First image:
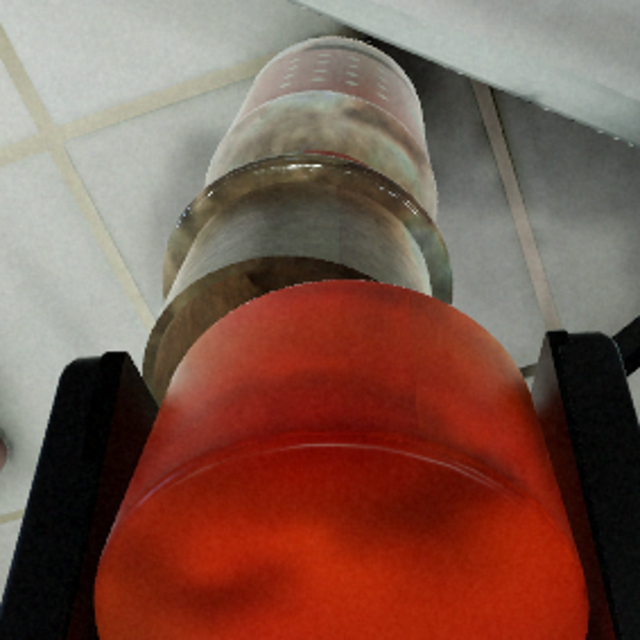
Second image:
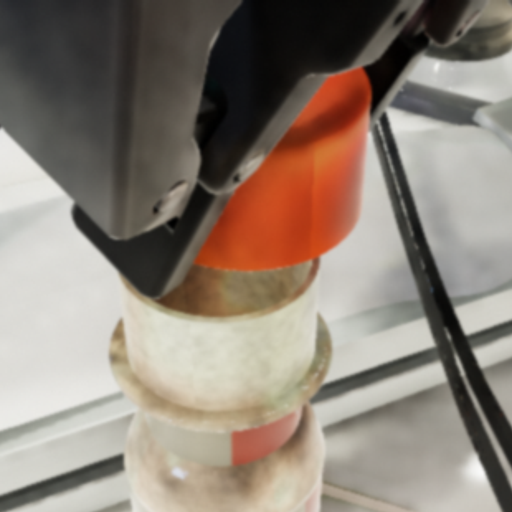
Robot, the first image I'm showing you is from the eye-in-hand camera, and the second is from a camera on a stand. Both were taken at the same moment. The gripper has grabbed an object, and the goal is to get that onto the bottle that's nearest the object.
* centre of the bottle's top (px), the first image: (292, 388)
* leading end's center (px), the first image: (349, 440)
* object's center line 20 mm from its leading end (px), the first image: (341, 589)
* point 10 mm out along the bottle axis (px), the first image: (283, 443)
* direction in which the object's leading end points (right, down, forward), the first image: [0.02, -0.38, 0.92]
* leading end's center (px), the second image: (247, 198)
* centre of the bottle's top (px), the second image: (219, 254)
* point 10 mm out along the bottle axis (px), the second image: (217, 211)
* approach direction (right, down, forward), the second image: [-0.09, 0.71, 0.70]
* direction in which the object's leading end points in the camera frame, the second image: [-0.08, 0.71, 0.70]
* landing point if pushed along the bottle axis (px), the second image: (247, 237)
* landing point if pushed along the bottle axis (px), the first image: (351, 391)
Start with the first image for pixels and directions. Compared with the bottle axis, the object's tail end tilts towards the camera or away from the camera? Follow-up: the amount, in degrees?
0°
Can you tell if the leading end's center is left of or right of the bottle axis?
right
